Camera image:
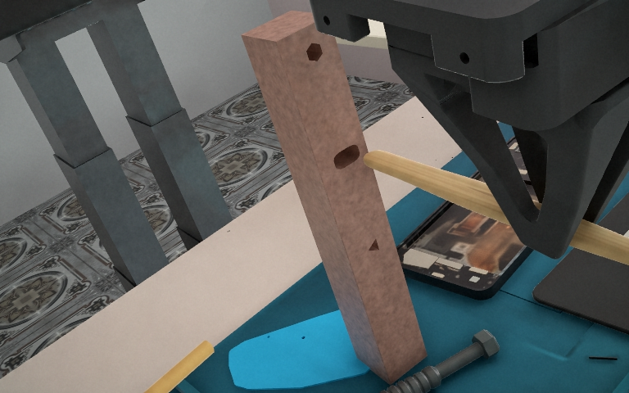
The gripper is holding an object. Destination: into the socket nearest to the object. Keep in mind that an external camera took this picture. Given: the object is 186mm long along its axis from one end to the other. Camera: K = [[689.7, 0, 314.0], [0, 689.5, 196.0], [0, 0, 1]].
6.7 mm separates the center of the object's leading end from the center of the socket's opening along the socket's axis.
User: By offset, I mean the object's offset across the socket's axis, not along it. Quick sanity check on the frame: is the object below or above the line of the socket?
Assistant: Above
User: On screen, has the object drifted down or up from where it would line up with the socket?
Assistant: Up
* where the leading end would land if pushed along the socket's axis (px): (358, 152)
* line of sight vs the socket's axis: 39°
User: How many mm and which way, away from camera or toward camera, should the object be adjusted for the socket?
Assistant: 5 mm toward the camera.
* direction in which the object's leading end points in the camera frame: [-0.56, -0.27, 0.78]
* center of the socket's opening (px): (346, 157)
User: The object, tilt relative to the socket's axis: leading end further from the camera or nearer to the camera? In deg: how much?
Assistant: nearer, 1°
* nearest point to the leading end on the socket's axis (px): (356, 160)
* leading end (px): (367, 155)
